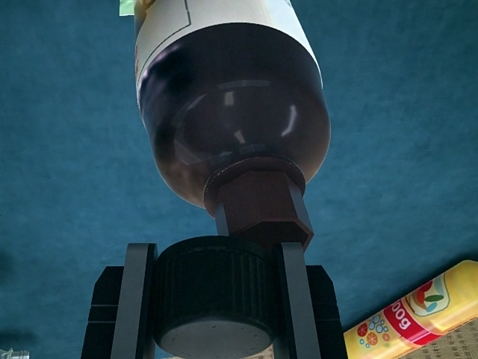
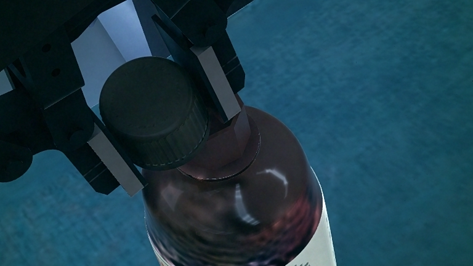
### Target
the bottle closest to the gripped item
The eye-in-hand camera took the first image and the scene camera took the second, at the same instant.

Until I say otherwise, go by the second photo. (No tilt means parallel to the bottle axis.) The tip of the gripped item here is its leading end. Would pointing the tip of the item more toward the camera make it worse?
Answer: No
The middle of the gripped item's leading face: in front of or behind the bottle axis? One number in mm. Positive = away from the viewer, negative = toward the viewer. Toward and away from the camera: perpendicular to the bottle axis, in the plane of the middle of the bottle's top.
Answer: -4.9
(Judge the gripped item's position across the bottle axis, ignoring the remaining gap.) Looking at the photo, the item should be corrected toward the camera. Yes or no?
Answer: No
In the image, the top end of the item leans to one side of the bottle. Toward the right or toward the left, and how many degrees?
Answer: Toward the left, 4.6°
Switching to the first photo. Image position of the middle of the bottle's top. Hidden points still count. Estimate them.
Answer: [268, 245]
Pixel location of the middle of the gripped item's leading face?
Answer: [214, 266]
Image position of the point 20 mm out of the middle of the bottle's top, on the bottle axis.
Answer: [284, 314]
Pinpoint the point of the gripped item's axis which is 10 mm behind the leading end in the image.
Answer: [215, 303]
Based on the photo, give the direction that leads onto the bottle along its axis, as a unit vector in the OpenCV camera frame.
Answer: [-0.16, -0.74, 0.65]
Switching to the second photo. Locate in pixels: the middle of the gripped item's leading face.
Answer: [162, 127]
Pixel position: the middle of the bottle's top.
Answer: [204, 108]
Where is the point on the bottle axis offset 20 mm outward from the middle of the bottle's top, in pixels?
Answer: [191, 70]
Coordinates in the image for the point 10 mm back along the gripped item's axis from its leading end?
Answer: [154, 112]
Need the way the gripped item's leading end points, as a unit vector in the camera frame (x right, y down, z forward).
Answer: [0.20, 0.45, 0.87]
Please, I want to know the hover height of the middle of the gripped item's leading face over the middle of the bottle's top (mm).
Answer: 4.4
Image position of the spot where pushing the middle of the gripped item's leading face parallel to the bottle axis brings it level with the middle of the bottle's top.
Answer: [165, 135]
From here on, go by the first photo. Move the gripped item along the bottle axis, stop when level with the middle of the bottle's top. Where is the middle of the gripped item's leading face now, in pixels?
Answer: [212, 251]
